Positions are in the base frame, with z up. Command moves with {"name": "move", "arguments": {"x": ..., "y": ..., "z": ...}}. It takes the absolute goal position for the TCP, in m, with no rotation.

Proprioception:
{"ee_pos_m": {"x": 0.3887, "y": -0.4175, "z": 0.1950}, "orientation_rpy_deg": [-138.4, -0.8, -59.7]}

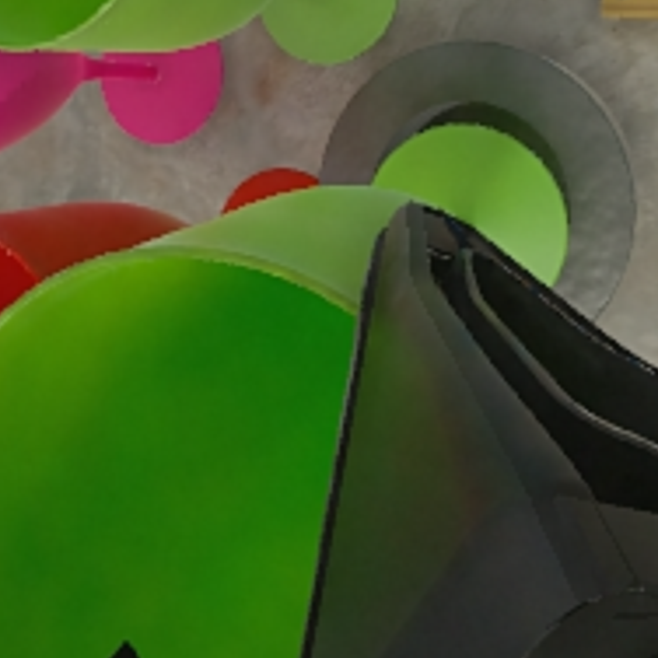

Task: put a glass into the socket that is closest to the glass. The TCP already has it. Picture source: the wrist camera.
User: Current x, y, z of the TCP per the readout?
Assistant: {"x": 0.3887, "y": -0.4175, "z": 0.1950}
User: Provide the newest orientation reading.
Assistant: [-138.4, -0.8, -59.7]
